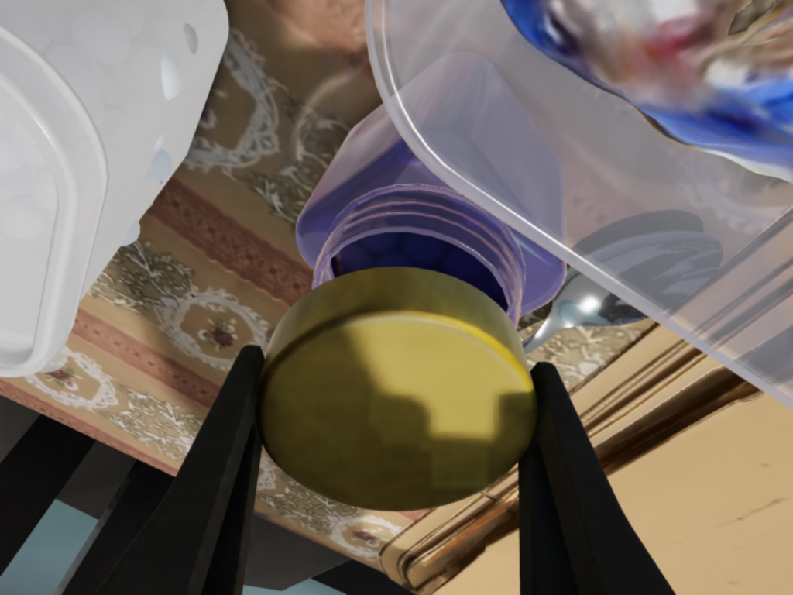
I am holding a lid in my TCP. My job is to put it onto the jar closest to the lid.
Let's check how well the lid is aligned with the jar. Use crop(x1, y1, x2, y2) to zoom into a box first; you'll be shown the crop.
crop(260, 160, 650, 550)
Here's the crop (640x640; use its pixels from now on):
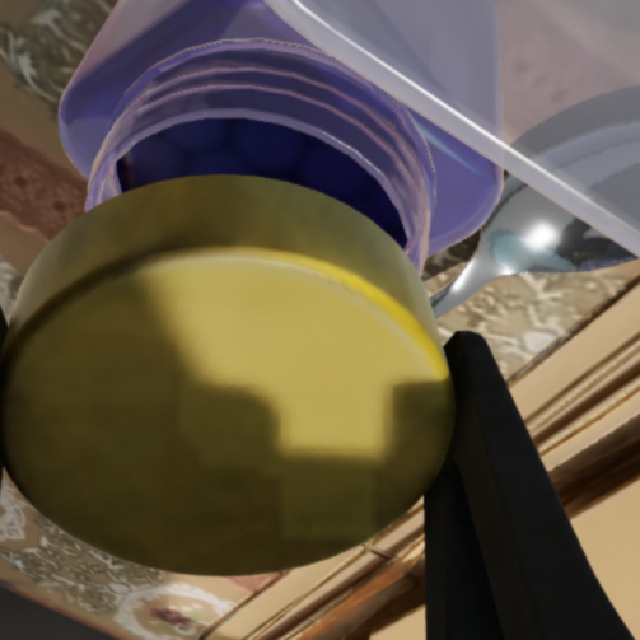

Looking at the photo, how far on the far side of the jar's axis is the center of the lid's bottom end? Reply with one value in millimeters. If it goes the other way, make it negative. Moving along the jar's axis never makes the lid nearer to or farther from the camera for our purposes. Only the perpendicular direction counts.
-0.3

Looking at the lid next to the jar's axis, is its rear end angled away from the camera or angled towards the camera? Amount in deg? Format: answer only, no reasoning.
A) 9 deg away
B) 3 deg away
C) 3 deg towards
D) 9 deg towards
D

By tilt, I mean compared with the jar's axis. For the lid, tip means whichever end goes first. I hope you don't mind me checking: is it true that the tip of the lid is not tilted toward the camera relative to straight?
Yes

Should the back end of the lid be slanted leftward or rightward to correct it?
It should be slanted leftward.

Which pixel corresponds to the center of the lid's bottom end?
(222, 352)

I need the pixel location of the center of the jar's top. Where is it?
(247, 251)

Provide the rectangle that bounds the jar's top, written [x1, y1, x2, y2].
[84, 109, 419, 365]

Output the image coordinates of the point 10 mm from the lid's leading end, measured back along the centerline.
(222, 405)

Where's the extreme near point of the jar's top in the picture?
(284, 115)

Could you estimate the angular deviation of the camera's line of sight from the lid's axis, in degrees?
42

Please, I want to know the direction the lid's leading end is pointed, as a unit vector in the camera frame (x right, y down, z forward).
[0.00, -0.57, 0.82]

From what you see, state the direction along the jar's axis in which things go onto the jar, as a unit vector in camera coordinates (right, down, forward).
[0.20, -0.64, 0.74]

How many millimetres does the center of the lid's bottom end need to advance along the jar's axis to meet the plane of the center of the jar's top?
20.8 mm

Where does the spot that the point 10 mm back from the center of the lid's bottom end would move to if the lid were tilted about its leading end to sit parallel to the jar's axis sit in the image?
(207, 410)

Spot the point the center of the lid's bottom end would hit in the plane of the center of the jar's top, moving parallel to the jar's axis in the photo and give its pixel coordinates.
(250, 250)
